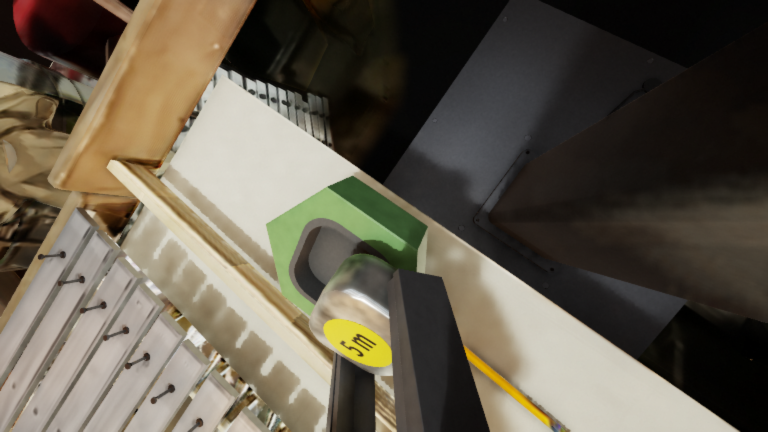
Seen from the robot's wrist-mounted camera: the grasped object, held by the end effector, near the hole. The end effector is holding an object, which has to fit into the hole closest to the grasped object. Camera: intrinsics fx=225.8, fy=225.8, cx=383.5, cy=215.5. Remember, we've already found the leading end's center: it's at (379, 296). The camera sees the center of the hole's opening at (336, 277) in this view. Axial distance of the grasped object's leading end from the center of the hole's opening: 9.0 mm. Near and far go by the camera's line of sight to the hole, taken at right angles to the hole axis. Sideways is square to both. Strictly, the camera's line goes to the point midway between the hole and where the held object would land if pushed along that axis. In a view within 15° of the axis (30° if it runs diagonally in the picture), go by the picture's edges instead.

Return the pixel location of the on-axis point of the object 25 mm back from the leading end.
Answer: (361, 337)
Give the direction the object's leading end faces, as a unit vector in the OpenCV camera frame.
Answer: [0.33, -0.52, 0.79]
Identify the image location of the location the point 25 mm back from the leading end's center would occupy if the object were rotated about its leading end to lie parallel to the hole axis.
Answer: (360, 331)
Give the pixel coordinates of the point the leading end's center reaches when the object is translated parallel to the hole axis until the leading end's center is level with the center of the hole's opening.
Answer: (384, 287)
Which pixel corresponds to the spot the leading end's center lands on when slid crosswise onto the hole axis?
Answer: (328, 285)
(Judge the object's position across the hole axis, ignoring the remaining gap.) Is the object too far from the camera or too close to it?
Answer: Too close to the camera, by 18.9 mm.
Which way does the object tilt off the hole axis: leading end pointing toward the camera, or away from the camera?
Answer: Toward
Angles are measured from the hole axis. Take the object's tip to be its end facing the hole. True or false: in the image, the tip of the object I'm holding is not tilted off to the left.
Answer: False
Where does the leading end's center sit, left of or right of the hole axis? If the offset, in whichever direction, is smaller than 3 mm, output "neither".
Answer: Right
